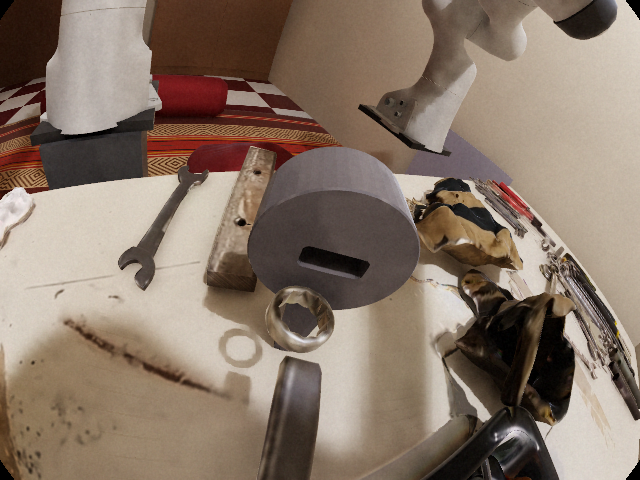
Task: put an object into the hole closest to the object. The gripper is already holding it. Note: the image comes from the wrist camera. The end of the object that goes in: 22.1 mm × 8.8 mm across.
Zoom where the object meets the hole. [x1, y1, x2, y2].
[110, 160, 430, 480]
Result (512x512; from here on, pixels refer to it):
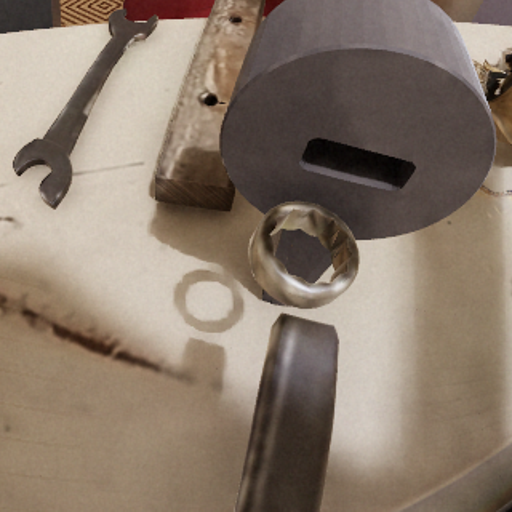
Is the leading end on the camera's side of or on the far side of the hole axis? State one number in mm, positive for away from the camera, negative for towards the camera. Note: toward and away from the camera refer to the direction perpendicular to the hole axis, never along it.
9.4
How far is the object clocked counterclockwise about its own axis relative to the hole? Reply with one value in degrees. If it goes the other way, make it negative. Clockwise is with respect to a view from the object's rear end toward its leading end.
-5
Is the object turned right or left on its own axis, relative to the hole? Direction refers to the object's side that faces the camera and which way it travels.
right
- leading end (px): x=312, y=211
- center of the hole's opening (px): x=358, y=166
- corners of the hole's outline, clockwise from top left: x=310, y=135, x=419, y=163, x=399, y=193, x=297, y=168
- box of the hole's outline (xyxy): [297, 135, 419, 193]
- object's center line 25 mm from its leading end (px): x=292, y=317
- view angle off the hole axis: 48°
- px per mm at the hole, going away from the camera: 3.2
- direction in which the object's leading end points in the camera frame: [0.12, -0.67, 0.73]
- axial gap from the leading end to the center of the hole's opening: 5.3 mm
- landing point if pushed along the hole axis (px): x=313, y=192
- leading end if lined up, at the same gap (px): x=358, y=185
